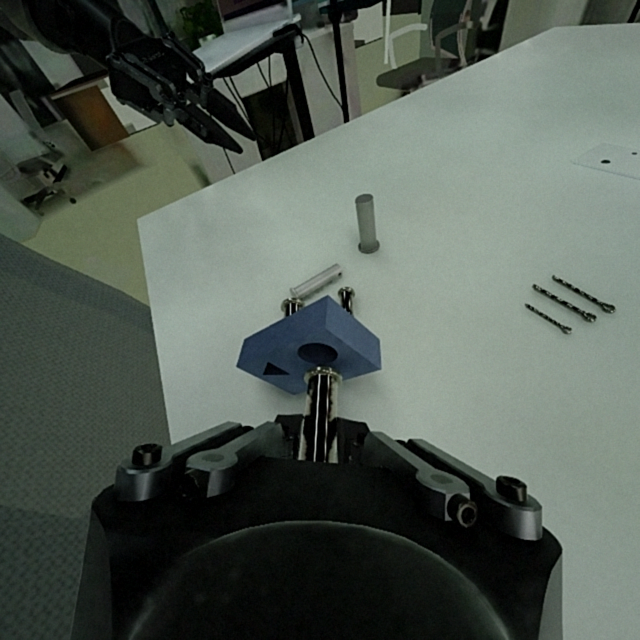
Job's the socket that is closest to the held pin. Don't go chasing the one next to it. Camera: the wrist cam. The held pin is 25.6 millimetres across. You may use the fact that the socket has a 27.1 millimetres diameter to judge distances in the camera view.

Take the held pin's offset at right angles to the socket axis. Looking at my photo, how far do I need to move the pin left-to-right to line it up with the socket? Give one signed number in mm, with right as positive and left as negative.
-5.3 mm

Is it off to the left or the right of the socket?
right

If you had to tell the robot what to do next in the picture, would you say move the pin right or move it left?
I'd say move it left.

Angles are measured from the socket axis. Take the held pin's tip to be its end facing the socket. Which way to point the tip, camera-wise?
Toward the camera.

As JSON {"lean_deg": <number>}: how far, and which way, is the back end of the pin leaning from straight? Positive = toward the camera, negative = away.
{"lean_deg": 5}

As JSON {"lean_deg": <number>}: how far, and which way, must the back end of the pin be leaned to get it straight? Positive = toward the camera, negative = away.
{"lean_deg": -5}

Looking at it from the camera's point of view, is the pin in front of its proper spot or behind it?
behind

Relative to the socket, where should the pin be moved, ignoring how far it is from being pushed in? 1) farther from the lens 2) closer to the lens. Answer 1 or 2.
2

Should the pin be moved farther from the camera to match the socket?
No
